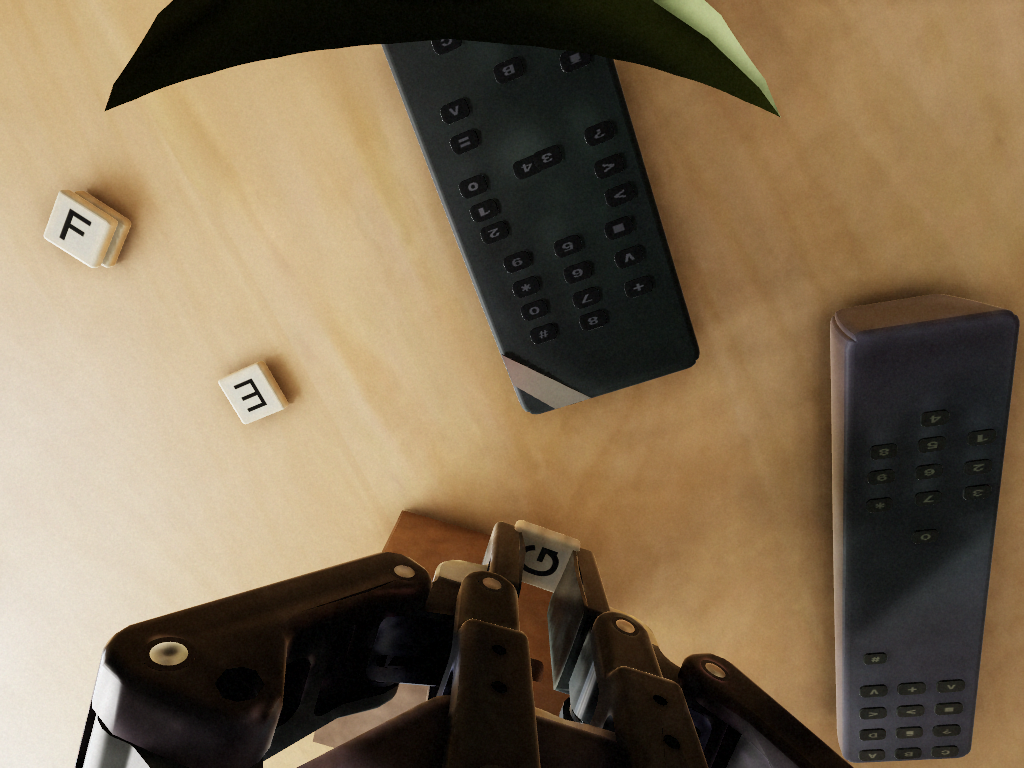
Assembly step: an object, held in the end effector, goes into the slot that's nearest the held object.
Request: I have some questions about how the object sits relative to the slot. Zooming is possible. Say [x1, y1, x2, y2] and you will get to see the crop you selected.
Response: [360, 490, 600, 730]
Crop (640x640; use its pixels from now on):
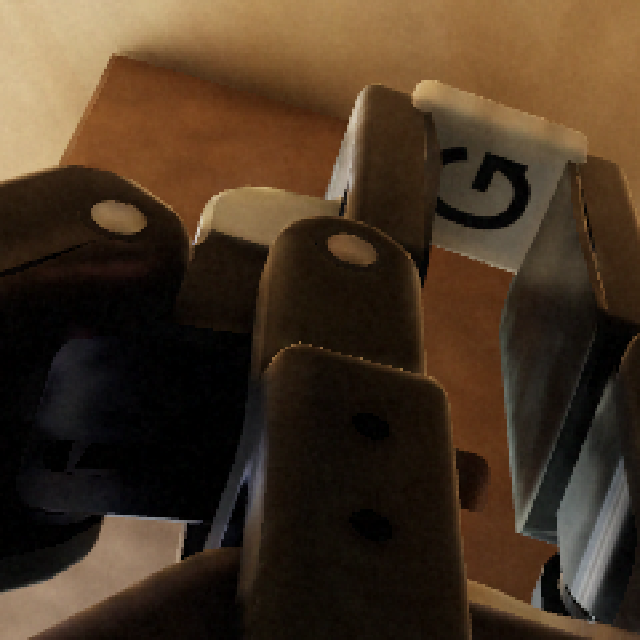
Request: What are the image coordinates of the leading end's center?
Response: [448, 240]
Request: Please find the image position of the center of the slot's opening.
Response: [389, 457]
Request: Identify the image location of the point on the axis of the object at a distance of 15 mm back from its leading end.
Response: [493, 140]
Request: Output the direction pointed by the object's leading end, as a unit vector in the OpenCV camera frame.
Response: [-0.30, 0.84, 0.46]
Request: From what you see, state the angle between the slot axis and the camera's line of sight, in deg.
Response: 46°
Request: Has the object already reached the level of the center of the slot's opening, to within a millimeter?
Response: no
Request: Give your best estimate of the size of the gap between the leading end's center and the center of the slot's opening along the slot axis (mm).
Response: 25 mm
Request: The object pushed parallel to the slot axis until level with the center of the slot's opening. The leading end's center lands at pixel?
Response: [387, 416]
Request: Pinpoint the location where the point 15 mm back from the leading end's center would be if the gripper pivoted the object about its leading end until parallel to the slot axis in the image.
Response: [487, 127]
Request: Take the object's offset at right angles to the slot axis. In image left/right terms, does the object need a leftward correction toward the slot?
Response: No
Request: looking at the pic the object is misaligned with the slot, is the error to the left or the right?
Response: to the left
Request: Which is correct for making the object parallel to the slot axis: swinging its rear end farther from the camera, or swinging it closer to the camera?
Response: farther
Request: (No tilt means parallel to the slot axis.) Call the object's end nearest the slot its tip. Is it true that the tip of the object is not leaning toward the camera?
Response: Yes
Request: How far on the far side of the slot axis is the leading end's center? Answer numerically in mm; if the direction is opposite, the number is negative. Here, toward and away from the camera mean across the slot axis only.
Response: 6
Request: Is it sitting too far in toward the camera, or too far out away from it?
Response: Too far out away from it
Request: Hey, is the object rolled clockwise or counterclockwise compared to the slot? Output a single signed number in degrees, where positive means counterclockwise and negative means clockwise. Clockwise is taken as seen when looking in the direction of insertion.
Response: -1
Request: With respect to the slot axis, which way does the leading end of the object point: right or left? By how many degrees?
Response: left, 4°
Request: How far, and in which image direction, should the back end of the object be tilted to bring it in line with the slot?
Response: 4° to the left
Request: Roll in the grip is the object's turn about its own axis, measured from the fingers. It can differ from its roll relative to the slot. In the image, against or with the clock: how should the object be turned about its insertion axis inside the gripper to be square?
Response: against the clock
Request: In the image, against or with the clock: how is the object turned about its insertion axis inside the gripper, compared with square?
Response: with the clock
